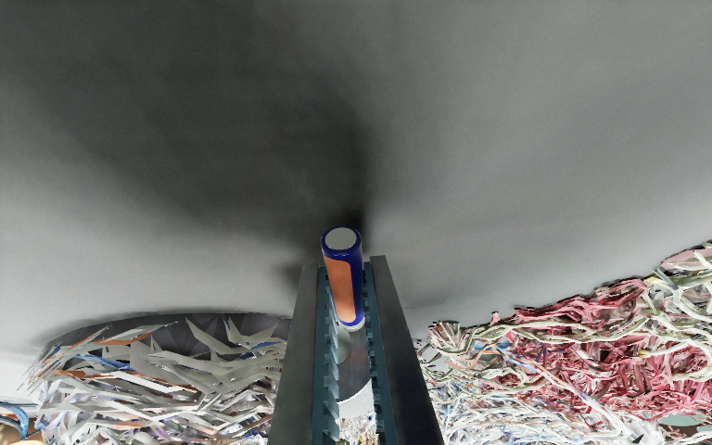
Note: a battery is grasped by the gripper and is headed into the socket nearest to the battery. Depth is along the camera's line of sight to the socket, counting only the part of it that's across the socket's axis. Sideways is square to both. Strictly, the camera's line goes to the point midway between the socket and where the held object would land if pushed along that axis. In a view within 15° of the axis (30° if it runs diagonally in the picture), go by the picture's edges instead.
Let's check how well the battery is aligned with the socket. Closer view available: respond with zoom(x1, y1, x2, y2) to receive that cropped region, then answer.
zoom(270, 250, 420, 400)
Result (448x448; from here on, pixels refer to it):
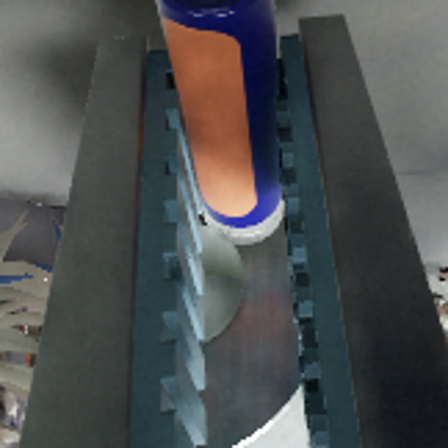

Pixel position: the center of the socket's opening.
(188, 282)

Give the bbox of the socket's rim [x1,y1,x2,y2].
[133, 225, 244, 347]

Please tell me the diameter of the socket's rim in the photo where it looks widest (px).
124

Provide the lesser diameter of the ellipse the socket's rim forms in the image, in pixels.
107

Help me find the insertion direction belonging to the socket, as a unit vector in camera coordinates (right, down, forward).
[0.13, 0.70, 0.70]

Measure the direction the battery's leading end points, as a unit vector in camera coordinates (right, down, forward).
[0.05, 0.74, 0.67]

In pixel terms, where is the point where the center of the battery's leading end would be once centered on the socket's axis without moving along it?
(187, 279)

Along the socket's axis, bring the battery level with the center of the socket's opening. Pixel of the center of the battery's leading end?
(245, 211)

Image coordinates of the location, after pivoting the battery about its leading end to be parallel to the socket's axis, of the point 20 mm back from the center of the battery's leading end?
(218, 131)

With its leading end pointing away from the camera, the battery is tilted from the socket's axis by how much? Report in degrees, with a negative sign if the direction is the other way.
-1

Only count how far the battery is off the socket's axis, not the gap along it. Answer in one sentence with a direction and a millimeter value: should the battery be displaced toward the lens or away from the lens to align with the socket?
It should be displaced 4 mm toward the lens.

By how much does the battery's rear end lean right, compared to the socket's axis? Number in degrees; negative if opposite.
+5

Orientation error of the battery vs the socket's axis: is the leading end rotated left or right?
left
